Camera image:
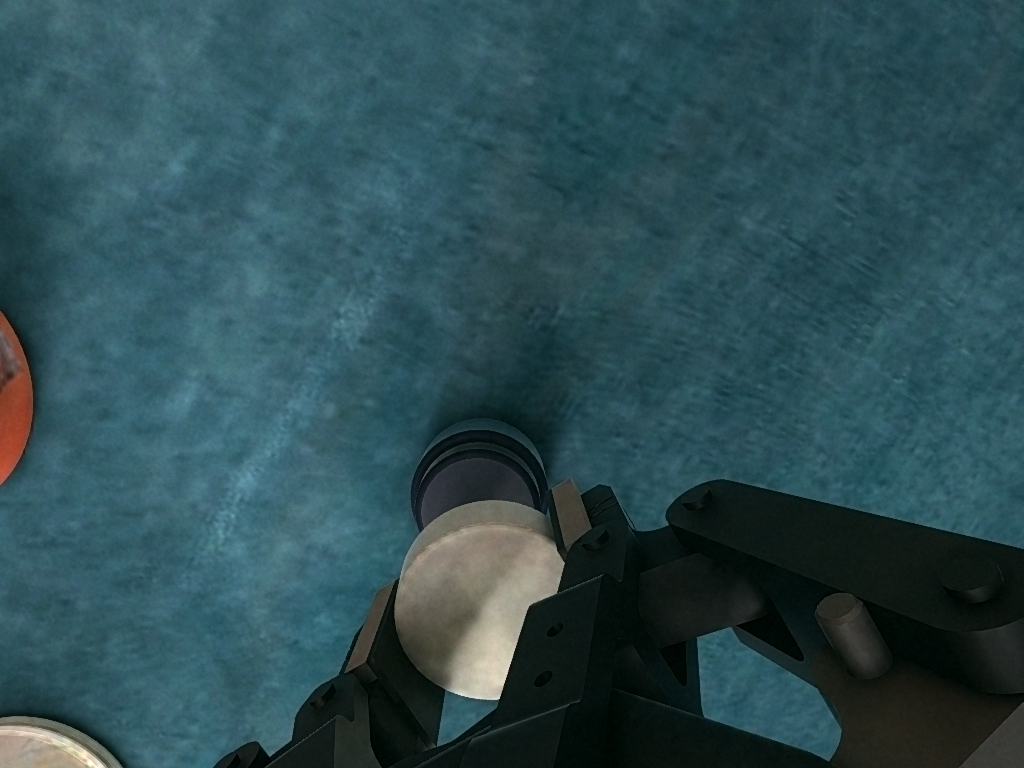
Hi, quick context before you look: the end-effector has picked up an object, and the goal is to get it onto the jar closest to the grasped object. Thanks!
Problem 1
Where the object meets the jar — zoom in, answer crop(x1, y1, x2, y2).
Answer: crop(360, 410, 680, 730)
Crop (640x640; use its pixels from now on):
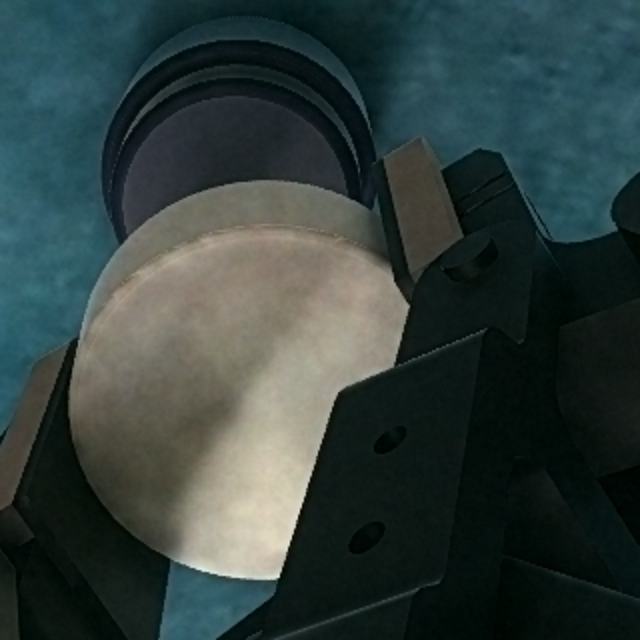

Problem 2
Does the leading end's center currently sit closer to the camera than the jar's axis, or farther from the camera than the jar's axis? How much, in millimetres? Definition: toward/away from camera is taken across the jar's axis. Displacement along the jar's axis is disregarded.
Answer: Farther, 3.5 mm

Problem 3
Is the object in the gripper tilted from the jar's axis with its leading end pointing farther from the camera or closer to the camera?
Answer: Closer

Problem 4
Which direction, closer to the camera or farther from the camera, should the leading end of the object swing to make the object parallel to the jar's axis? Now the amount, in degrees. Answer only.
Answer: Farther, 5°

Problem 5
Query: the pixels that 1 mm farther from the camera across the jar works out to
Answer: 7.1

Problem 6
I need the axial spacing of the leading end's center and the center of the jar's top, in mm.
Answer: 35.8 mm

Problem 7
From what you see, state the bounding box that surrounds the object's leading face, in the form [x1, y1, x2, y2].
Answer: [81, 178, 445, 508]

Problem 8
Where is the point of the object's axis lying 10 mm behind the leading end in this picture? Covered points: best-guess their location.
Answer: [266, 398]

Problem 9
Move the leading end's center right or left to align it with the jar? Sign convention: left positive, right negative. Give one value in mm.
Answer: 4.9

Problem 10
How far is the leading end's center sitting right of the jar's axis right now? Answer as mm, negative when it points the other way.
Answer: 4.9

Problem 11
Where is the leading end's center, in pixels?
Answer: [264, 348]

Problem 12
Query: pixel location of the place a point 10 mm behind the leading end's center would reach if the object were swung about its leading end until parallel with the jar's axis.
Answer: [263, 390]

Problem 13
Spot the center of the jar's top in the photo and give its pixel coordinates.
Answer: [235, 205]

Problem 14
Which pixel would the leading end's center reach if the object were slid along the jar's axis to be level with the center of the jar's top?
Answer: [269, 233]
